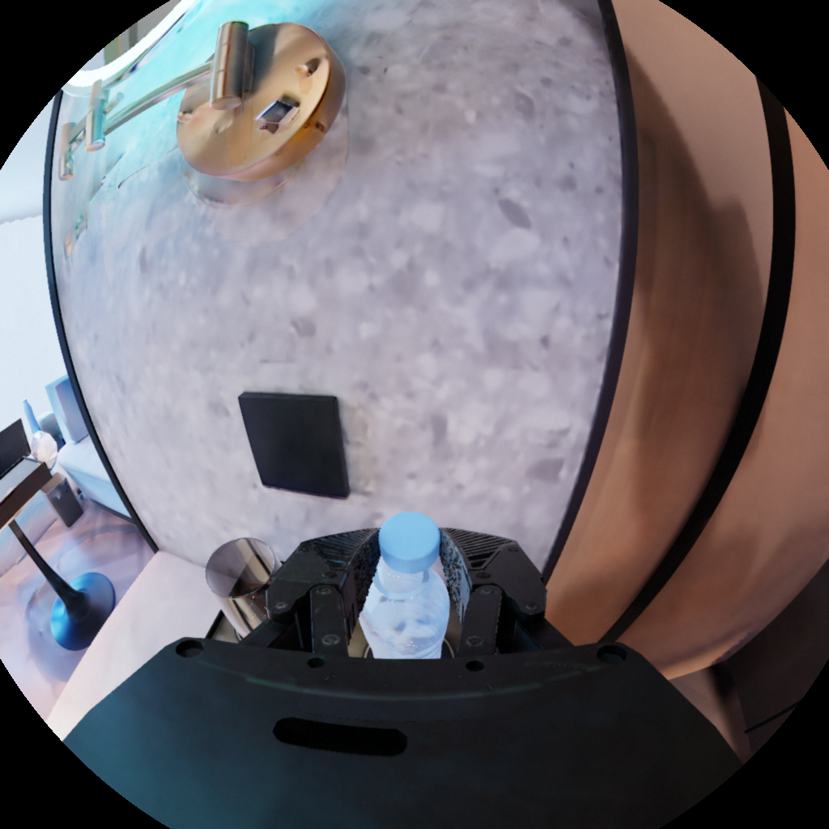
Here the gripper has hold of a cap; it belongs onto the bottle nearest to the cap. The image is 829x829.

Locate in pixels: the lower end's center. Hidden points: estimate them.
x=409, y=549

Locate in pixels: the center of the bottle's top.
x=400, y=565

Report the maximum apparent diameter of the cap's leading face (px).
59

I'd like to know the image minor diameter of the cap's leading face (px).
48

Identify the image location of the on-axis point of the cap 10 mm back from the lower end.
x=409, y=538

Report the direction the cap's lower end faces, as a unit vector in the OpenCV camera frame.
[0.02, 0.83, 0.56]

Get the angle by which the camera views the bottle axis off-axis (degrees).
36

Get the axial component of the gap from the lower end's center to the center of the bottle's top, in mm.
14.5

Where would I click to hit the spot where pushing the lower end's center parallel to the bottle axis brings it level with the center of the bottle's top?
x=410, y=565

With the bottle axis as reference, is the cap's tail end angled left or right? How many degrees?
1 degree left

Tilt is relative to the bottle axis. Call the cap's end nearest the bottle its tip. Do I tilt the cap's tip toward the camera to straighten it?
Yes.

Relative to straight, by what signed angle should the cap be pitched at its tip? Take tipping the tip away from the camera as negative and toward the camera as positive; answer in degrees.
+6°

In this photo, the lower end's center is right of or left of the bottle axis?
Right

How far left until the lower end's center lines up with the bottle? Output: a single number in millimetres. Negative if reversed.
5.7
